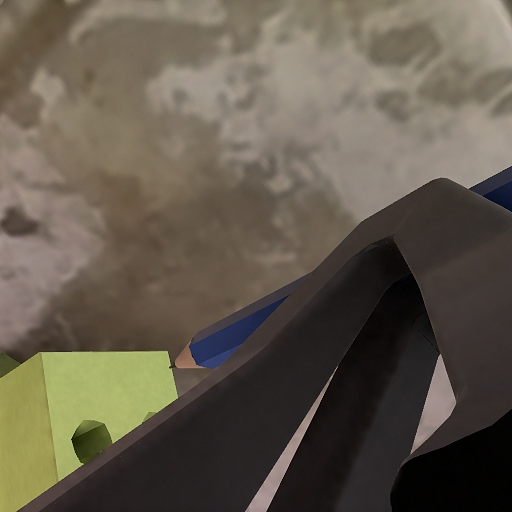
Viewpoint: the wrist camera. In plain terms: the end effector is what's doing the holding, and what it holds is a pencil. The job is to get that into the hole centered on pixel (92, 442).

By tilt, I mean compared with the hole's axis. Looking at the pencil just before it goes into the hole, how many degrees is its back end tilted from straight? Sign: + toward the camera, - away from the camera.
+5°
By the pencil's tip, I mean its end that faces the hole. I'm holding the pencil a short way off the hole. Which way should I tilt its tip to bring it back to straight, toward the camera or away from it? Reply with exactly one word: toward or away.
toward
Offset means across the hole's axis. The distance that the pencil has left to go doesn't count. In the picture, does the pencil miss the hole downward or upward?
It misses upward in the picture.
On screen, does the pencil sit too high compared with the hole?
Yes
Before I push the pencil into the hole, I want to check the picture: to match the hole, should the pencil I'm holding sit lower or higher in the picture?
lower
